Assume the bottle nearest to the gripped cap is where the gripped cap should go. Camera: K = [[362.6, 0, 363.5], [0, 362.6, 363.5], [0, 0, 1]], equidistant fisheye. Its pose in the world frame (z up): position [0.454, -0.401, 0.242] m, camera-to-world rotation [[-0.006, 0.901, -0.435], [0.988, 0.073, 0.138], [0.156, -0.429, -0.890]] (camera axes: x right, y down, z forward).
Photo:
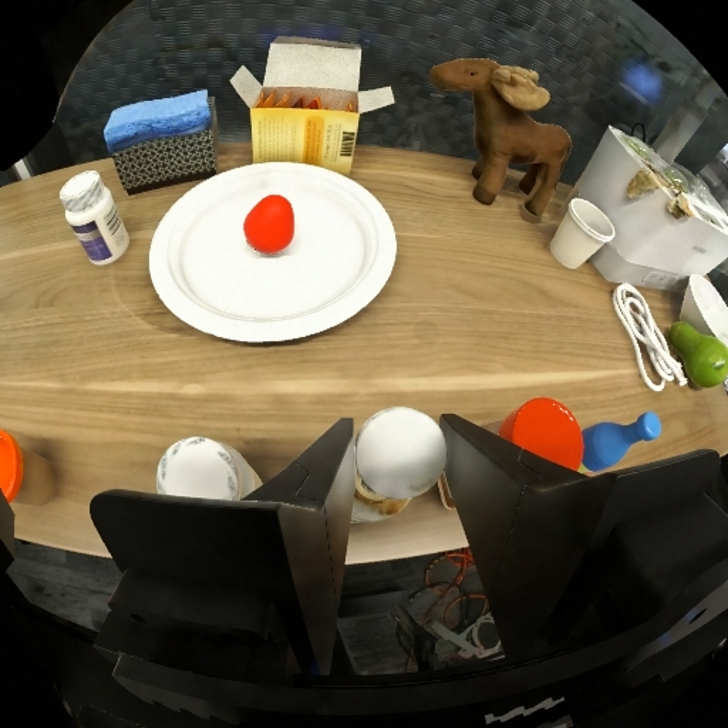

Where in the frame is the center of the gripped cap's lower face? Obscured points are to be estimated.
(398, 450)
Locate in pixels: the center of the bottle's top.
(382, 471)
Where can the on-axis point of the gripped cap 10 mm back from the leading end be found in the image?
(401, 454)
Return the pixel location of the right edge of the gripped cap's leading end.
(441, 451)
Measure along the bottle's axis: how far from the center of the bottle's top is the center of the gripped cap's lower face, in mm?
Hard to tell from nearly end-on: roughly 38 to 54 mm. A look from the side would help.
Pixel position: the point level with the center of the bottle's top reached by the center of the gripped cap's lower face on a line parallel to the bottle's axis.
(374, 470)
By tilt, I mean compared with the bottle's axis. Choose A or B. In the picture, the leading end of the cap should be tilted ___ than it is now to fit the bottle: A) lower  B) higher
A
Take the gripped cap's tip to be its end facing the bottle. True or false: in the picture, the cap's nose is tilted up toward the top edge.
True
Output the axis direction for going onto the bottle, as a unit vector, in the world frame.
[0.00, 0.00, -1.00]
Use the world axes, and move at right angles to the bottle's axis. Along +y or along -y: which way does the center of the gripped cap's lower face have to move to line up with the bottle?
+y
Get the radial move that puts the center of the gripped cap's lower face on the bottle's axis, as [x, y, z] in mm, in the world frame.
[0.1, 3.6, 0.0]
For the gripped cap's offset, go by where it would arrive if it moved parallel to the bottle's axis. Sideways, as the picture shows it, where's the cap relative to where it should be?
Too far left
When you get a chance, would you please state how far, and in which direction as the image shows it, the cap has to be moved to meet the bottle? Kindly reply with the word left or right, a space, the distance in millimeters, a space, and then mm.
right 3.6 mm
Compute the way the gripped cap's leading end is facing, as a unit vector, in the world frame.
[-0.32, 0.15, -0.94]
